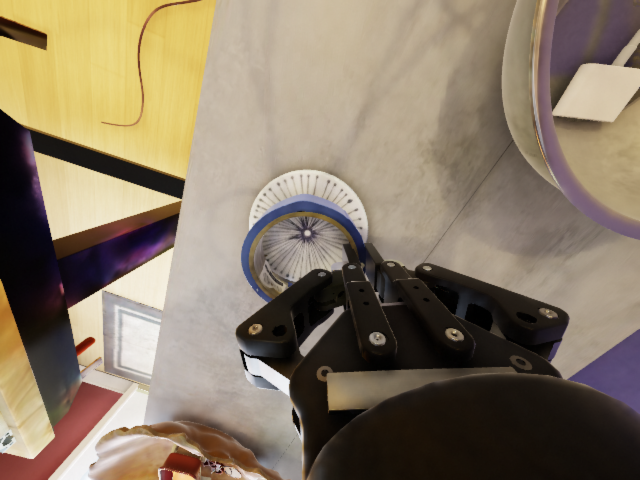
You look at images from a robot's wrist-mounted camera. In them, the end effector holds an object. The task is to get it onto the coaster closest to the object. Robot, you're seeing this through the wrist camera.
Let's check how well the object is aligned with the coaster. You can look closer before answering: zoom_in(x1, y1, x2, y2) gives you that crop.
zoom_in(210, 120, 430, 340)
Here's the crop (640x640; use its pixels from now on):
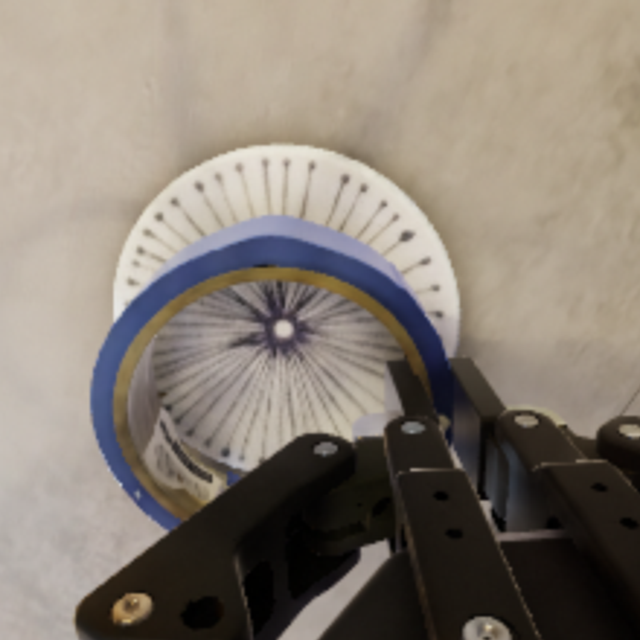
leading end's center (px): x=279, y=376
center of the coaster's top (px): x=283, y=331
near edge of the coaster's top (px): x=341, y=157
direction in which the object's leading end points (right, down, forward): [-0.03, -0.39, 0.92]
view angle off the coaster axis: 21.8°
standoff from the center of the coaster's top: 5.1 mm
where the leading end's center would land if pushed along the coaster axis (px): x=281, y=369
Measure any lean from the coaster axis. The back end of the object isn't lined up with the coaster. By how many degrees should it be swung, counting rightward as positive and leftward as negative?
-5.6°
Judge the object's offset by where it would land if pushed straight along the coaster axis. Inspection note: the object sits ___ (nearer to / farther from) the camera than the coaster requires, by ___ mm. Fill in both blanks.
Farther from, 12.0 mm
